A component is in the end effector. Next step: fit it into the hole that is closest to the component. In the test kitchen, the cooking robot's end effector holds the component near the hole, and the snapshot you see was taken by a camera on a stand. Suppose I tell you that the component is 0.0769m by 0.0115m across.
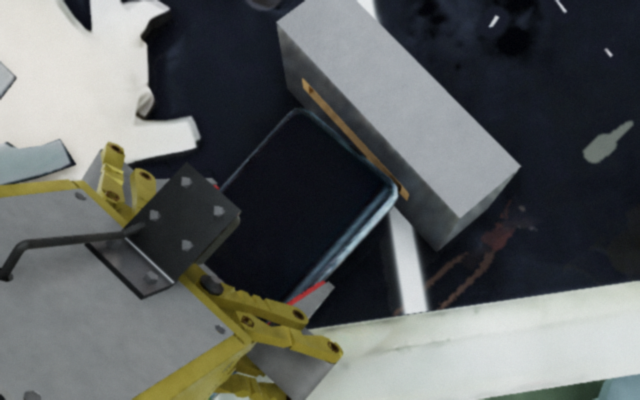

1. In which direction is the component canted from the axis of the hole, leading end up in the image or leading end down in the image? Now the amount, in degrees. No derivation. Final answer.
Up, 9°

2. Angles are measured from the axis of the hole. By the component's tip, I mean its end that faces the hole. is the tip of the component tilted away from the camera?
no

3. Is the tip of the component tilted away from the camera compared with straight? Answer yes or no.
no

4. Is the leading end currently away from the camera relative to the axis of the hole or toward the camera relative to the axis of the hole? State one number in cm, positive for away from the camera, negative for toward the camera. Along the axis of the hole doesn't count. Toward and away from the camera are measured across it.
-0.20

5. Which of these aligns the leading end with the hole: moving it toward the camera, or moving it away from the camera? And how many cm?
Away, 0.20 cm

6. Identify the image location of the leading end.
(351, 146)

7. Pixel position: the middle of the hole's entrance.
(353, 138)

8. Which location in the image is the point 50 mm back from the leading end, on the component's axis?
(289, 214)

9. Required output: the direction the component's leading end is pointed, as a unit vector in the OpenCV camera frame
[0.67, -0.74, 0.11]

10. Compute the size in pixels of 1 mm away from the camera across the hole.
0.5

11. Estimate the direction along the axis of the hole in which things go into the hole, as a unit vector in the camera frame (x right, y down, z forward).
[0.77, -0.62, 0.16]

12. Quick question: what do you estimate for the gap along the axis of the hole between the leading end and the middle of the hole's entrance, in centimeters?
0.46 cm

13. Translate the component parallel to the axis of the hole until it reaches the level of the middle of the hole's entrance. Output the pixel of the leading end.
(357, 141)
